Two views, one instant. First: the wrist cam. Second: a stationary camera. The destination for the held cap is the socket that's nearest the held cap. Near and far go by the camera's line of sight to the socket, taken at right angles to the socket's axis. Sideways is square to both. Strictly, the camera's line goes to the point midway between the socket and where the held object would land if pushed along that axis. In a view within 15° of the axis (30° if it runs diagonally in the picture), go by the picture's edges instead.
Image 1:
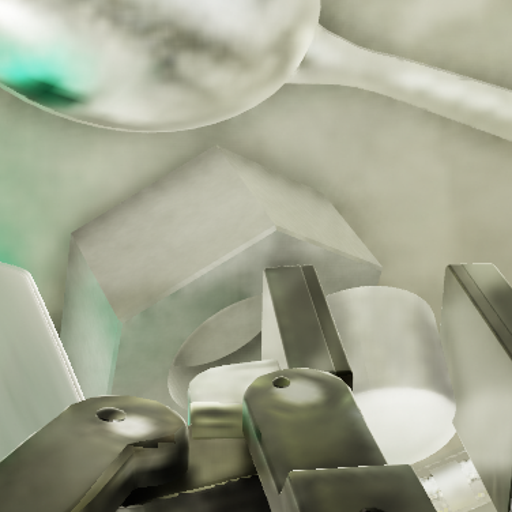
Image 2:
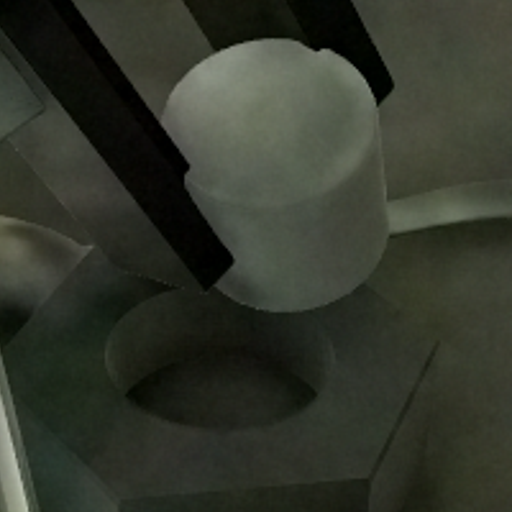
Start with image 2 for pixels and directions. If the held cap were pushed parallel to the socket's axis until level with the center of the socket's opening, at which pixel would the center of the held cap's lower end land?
(290, 275)
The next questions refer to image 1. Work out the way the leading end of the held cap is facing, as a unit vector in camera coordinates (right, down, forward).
[-0.09, -0.74, 0.66]
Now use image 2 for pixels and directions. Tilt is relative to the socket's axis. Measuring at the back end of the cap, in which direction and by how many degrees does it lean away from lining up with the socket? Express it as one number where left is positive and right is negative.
+9°
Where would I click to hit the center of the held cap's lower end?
(291, 229)
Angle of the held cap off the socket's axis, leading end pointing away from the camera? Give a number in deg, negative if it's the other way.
+18
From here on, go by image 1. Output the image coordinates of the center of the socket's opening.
(243, 355)
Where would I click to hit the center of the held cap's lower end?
(359, 333)
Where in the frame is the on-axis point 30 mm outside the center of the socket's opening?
(338, 505)
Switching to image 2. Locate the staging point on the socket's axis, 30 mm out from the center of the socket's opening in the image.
(213, 102)
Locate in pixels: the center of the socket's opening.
(221, 352)
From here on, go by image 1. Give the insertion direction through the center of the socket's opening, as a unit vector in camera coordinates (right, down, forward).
[-0.42, -0.62, 0.66]
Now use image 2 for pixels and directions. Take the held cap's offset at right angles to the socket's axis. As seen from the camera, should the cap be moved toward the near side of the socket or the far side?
near
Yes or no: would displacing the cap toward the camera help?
Yes
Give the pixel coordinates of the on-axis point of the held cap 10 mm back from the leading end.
(278, 171)
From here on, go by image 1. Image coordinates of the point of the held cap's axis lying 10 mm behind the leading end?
(371, 387)
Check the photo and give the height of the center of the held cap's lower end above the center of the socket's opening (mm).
6.4
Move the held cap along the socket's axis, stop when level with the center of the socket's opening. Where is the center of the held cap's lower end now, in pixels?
(338, 305)
